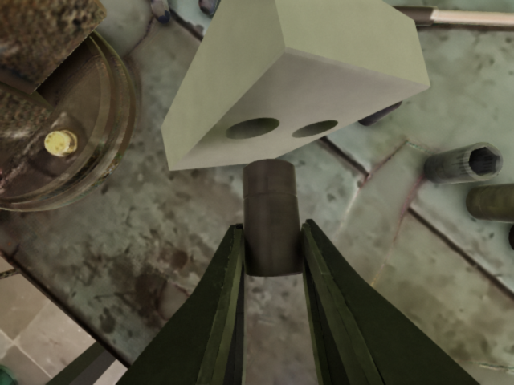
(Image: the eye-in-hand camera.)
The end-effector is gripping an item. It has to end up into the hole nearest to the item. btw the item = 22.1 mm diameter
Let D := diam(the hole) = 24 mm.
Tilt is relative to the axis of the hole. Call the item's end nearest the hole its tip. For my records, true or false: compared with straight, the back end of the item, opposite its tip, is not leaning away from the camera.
True

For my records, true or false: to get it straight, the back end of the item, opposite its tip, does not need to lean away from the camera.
False

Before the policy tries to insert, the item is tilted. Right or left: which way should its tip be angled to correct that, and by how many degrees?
Left, 9 degrees

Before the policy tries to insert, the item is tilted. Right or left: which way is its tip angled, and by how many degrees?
Right, 9 degrees

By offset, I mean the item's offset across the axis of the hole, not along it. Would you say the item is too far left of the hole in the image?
No

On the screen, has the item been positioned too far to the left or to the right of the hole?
It has been positioned too far to the right.
